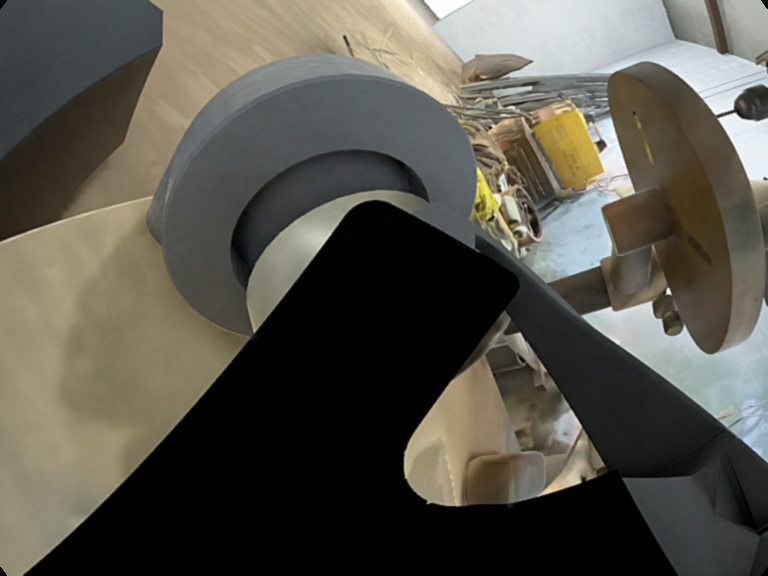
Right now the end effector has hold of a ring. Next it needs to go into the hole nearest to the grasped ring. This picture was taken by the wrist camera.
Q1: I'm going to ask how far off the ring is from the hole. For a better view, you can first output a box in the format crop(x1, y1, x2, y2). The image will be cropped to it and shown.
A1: crop(150, 80, 490, 420)
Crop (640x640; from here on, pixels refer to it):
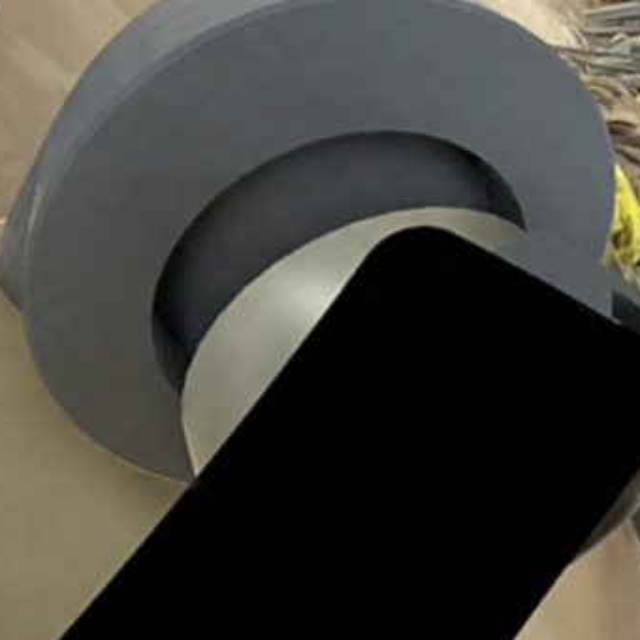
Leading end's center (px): (383, 378)
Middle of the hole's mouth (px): (351, 311)
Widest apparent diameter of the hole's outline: 394 px
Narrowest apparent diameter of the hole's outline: 281 px
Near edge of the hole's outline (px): (278, 154)
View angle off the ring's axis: 54.2°
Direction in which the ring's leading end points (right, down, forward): [-0.43, -0.73, 0.53]
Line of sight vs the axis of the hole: 46.6°
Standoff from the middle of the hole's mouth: 12 mm
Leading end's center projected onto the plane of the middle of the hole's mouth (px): (356, 321)
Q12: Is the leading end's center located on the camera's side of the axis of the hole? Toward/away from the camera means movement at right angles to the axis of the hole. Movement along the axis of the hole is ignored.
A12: No
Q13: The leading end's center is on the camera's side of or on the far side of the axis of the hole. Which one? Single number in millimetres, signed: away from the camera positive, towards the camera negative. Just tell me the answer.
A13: 3
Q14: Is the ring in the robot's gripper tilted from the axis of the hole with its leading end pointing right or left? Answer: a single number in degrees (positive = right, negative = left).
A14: -1.7
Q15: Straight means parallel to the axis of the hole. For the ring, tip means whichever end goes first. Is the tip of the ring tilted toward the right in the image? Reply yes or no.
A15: no
